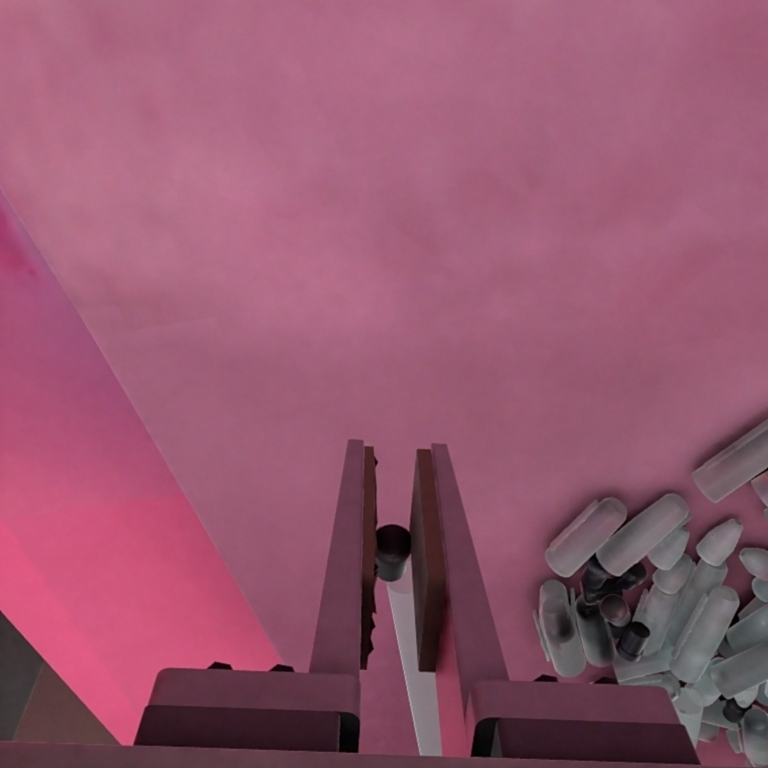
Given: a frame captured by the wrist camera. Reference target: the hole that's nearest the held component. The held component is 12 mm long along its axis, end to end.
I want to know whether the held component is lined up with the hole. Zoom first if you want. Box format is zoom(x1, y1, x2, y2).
zoom(340, 480, 460, 600)
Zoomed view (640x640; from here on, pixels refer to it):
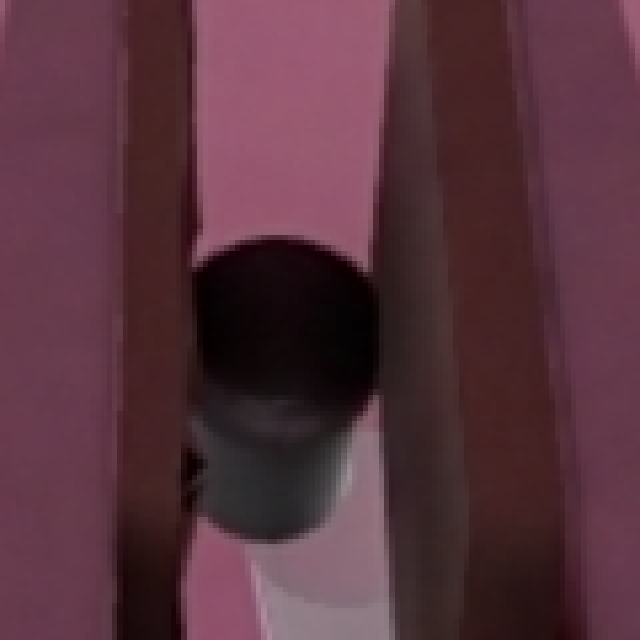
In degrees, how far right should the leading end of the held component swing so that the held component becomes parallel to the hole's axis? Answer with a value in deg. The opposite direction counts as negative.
8
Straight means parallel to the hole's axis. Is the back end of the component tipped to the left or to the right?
right
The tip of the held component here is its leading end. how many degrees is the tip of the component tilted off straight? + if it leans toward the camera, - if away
-13°
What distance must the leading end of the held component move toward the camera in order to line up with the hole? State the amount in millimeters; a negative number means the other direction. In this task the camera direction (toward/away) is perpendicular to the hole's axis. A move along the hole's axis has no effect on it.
0.9
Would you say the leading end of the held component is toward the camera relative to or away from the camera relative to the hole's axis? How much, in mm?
Away, 0.9 mm
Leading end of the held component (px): (265, 467)
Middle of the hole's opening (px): (357, 517)
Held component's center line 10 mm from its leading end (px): (277, 338)
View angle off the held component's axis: 30°
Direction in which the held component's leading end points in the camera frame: [-0.04, 0.68, 0.74]
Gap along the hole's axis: 3.0 mm
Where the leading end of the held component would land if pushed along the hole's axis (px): (275, 517)
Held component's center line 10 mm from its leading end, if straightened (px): (233, 298)
